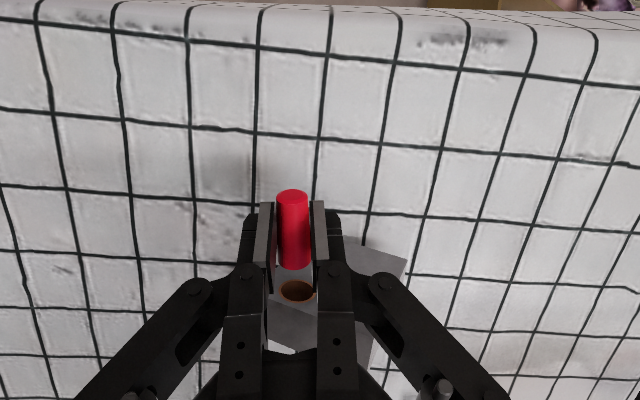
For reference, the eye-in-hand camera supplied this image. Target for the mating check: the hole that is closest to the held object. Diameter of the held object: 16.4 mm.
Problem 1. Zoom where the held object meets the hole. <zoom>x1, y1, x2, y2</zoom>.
<zoom>230, 150, 410, 330</zoom>
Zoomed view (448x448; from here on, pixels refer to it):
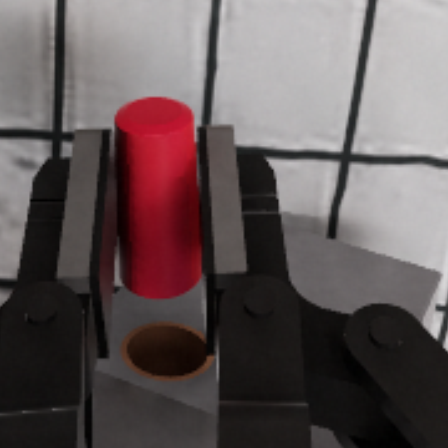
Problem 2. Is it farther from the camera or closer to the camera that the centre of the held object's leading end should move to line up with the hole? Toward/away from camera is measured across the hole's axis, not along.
Farther
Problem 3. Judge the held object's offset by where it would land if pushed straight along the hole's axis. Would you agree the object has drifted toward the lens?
Yes
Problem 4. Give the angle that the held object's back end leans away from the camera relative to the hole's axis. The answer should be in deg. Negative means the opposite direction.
-6
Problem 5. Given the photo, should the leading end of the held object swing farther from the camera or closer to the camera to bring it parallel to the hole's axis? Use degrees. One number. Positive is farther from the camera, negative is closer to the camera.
-6
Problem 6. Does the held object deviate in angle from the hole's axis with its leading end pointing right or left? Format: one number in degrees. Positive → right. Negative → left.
+5
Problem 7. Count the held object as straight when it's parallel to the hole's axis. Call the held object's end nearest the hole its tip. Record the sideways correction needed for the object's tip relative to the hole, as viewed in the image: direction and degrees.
Left, 5°
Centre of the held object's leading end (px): (160, 272)
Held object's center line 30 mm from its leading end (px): (155, 143)
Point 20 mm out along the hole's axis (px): (174, 270)
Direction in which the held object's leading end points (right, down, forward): [0.00, 0.86, 0.52]
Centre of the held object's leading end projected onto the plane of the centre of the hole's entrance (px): (153, 366)
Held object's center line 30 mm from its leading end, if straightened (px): (171, 135)
